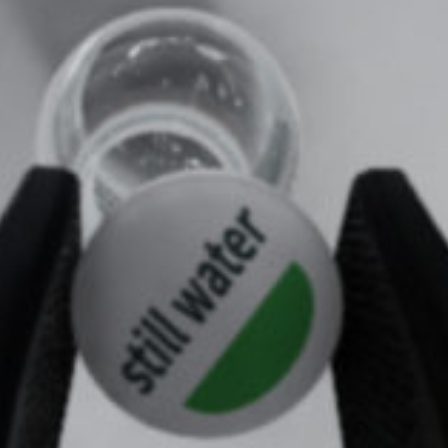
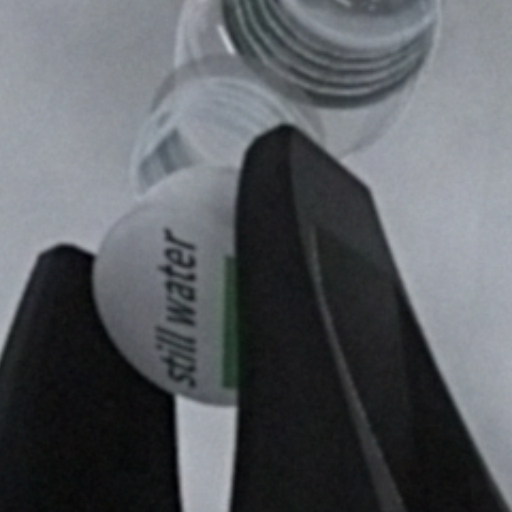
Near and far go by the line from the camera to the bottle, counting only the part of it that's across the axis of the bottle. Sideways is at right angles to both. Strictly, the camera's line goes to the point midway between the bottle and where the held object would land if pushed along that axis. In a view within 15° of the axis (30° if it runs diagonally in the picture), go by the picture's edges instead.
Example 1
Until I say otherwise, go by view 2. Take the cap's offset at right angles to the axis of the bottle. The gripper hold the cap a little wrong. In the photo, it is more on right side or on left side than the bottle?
Right side
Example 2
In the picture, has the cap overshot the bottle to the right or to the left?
It has overshot to the right.
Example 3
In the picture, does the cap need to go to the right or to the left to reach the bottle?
It needs to go to the left.
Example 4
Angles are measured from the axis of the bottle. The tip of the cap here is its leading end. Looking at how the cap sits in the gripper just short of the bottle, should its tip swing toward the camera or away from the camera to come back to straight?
Its tip should swing 3.1° toward the camera.
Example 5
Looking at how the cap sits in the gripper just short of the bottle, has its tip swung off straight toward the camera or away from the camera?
Its tip has swung 3.1° away from the camera.
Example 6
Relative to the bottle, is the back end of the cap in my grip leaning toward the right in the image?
No
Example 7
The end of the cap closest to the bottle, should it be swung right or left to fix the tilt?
It should be swung left.
